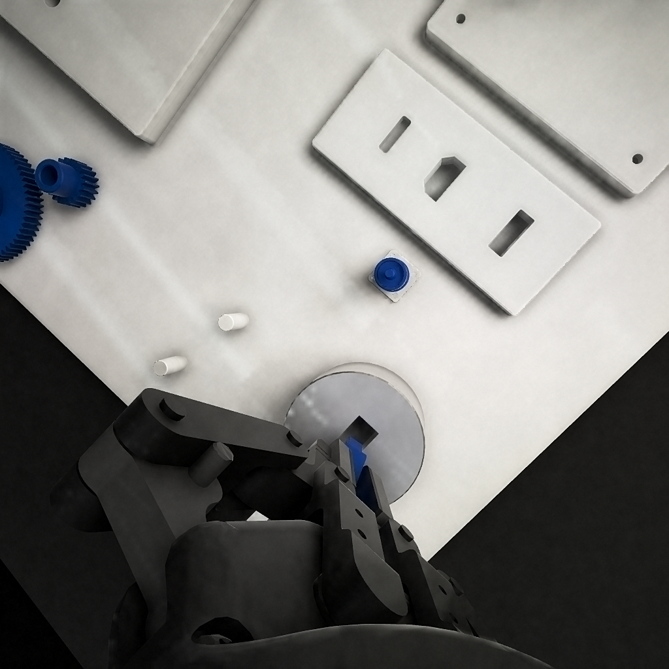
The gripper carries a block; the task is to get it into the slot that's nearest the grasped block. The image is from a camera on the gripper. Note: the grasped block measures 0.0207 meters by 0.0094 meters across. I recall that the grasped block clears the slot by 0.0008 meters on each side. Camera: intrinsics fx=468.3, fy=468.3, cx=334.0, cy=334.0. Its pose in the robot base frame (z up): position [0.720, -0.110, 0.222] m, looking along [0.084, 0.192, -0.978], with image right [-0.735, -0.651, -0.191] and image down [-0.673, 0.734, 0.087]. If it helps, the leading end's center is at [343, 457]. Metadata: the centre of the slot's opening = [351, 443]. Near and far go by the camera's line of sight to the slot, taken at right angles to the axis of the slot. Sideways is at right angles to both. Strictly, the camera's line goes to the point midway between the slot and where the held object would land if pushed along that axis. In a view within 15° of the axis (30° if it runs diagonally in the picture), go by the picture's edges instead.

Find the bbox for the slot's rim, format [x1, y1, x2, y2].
[324, 415, 378, 470]
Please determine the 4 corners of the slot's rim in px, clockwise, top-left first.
[359, 415], [378, 433], [343, 470], [324, 452]
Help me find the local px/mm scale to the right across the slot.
2.4
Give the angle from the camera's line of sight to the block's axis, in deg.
27
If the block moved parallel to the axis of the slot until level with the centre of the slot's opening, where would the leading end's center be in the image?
[345, 453]
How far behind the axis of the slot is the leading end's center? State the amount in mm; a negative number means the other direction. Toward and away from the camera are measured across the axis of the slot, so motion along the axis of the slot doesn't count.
5.0
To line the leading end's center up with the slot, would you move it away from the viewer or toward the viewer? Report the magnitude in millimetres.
5.0 mm toward
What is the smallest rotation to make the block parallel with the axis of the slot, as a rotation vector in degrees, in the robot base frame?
[2, 8, 0]
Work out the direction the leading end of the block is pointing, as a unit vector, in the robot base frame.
[0.14, -0.03, -0.99]
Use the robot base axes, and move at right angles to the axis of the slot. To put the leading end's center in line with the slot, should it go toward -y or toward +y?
-y
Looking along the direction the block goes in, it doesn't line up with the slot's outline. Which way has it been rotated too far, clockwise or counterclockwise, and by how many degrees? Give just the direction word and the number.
counterclockwise 7
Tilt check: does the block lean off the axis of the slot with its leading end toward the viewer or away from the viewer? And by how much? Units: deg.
4° toward
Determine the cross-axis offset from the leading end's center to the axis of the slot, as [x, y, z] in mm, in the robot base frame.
[1.2, -4.9, 0.0]
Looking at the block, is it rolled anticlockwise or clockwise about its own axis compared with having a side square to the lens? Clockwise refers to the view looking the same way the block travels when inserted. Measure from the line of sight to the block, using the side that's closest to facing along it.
clockwise
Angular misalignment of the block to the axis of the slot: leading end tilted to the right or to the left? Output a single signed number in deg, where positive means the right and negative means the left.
-7
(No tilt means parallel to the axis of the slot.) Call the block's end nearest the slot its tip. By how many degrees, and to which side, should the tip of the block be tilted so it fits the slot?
7° to the right
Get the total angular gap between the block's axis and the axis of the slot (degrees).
8
